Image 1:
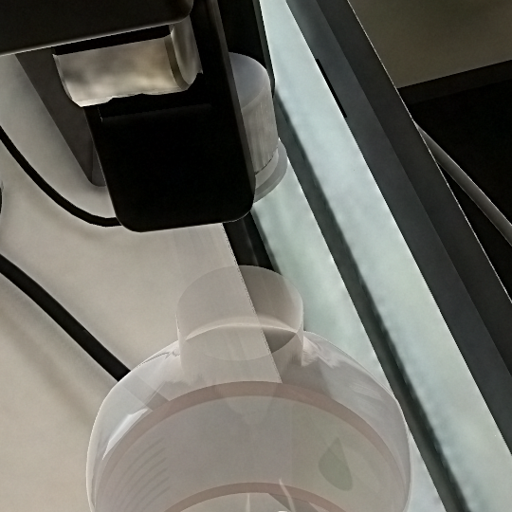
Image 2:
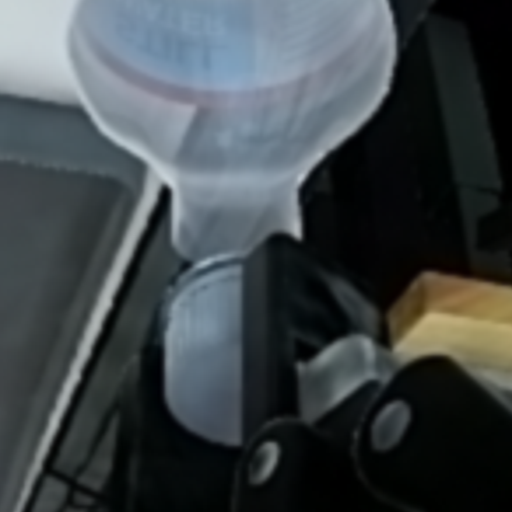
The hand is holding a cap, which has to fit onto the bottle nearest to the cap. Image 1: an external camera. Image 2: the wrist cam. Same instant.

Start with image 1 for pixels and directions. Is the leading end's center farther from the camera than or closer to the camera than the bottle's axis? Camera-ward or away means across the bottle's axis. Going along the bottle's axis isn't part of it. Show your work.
Image 1: leading end at (205, 177), bottle at (241, 356)
Image 2: leading end at (249, 314), bottle at (234, 182)
Let g be the gap along the axis, d the offset away from image 1's camera, and s the offset to the right in image 1
s ≈ -4.4 mm
In image 1 it looks 30.1 mm out along the axis: 0.64 g + 0.77 d + 0.01 s = 30.1
In image 2 it looks 20.4 mm out along the axis: 0.79 g - 0.52 d + 0.32 s = 20.4
Solving: g = 34.5 mm, d = 10.5 mm
Final answer: farther

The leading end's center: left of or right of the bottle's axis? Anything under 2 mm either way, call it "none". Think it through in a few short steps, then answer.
Leading end at (205, 177), bottle at (241, 356)
Gap along the axis ≈ 34.6 mm
Pushed straight on, it lands at (215, 315)
Its miss has a component of 23.9 px left
Scale that way ≈ 5.43 px/mm
Offset = 23.9 / 5.43 = 4.4 mm
Final answer: left

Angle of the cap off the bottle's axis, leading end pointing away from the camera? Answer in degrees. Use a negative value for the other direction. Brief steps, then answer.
If it were straight, the cap would be seen about 47° from end-on
It's seen about 60° from end-on
Its back end leans 60 - 47 = 13° farther from the camera, so its leading end points closer to the camera
Final answer: -13

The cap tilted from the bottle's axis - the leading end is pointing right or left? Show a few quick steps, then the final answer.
Leading end at (205, 177)
10 mm back along its center line: (195, 123)
If it were straight, that would be at (202, 130)
The difference has a component of 6.8 px left
At about 6.23 px/mm, that's 6.8 / 6.23 = 1.1 mm
Its back end leans asin(1.1 / 10) = 6° that way, so its leading end points right
Final answer: right
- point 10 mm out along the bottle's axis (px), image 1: (239, 319)
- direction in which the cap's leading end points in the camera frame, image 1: [0.24, 0.72, 0.66]
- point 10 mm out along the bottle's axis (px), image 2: (236, 227)
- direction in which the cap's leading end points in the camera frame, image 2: [0.01, -0.71, 0.70]
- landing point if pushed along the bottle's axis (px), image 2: (243, 143)
